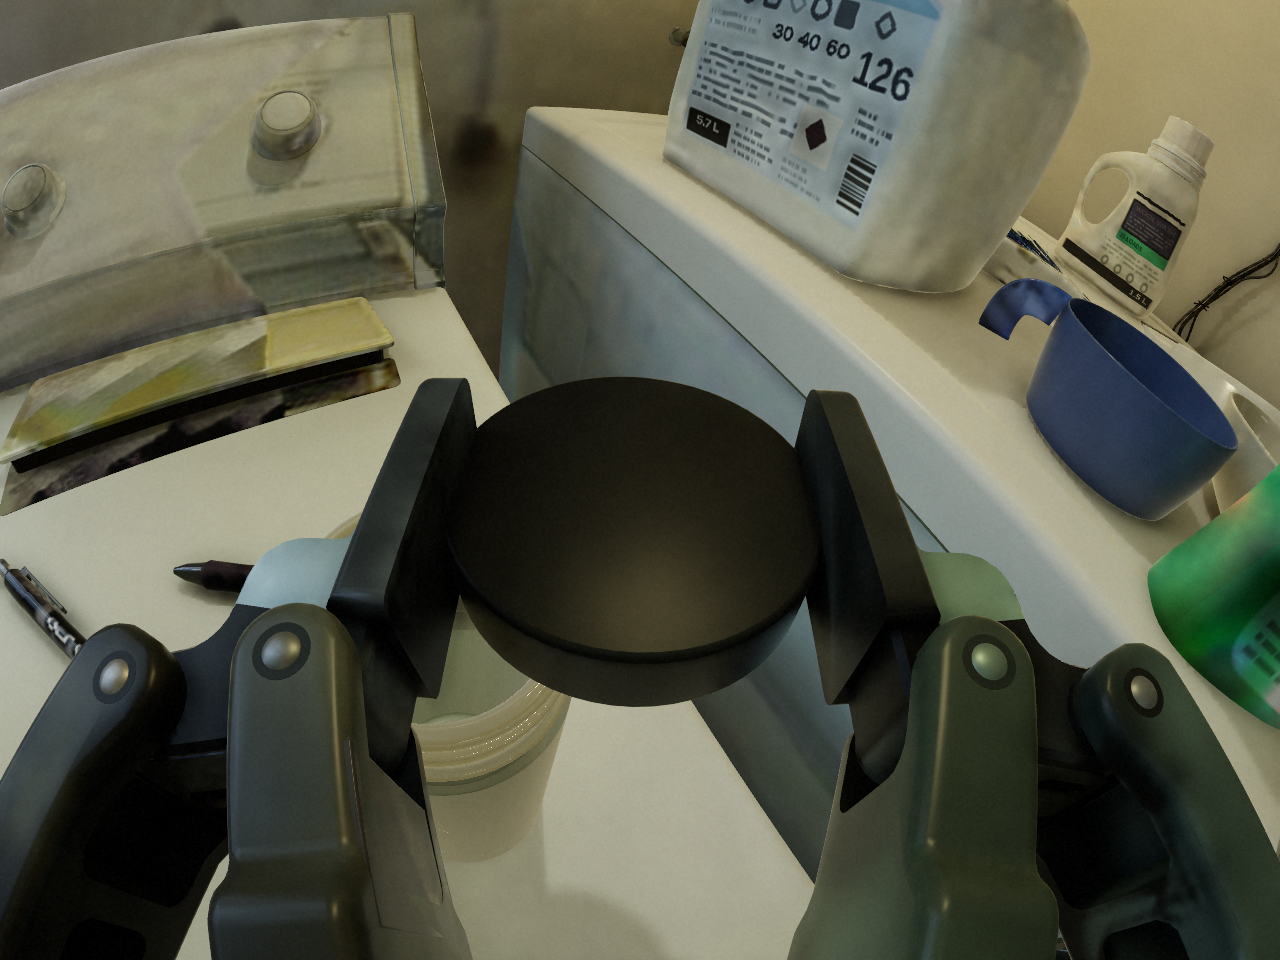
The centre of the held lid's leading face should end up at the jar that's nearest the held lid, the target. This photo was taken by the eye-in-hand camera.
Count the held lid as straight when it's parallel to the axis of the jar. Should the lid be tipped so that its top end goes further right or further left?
right

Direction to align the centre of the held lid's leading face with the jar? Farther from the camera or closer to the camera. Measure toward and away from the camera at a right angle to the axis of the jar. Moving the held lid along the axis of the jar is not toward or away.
Closer

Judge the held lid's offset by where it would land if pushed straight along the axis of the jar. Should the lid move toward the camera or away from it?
toward
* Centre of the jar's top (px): (429, 602)
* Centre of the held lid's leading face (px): (630, 548)
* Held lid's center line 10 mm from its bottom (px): (633, 502)
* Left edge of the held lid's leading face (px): (456, 544)
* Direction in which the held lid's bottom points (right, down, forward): [-0.06, 0.70, 0.71]
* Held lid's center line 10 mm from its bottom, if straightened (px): (644, 503)
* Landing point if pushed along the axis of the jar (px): (621, 575)
